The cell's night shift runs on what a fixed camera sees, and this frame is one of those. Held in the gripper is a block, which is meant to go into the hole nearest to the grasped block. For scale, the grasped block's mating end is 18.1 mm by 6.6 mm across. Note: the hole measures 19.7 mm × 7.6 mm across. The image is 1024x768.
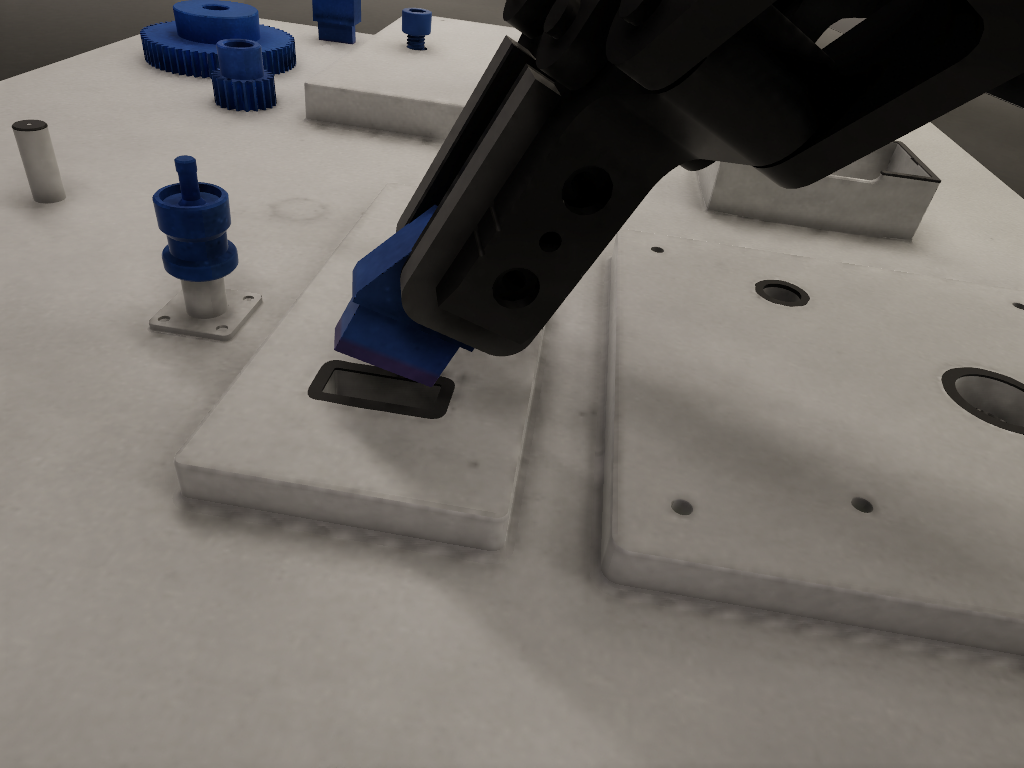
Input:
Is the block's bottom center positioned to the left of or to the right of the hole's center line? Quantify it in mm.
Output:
right, 0.2 mm
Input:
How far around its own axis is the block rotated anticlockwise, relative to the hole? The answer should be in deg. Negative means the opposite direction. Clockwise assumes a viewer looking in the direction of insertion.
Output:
18
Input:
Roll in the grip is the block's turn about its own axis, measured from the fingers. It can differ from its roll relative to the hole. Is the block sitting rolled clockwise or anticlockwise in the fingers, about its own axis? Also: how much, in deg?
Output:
anticlockwise, 1°
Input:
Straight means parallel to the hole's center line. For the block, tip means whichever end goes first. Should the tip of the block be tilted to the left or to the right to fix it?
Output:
The tip should be tilted to the right.
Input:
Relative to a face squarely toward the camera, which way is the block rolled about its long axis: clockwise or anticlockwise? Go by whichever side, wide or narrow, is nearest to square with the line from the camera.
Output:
anticlockwise
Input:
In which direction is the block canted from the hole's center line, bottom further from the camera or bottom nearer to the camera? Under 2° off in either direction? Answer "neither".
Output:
neither
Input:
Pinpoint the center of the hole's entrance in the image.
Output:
x=382, y=388
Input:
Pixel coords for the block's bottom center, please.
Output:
x=383, y=358
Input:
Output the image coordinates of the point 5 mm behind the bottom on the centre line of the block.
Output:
x=397, y=336
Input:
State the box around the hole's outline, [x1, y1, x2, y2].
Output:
[320, 366, 442, 410]
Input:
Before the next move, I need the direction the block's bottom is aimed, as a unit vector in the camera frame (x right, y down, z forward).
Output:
[-0.54, 0.72, 0.44]
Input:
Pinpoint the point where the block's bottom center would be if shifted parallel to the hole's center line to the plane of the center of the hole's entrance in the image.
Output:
x=383, y=387
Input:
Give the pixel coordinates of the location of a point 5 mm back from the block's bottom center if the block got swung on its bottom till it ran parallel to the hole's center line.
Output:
x=383, y=334
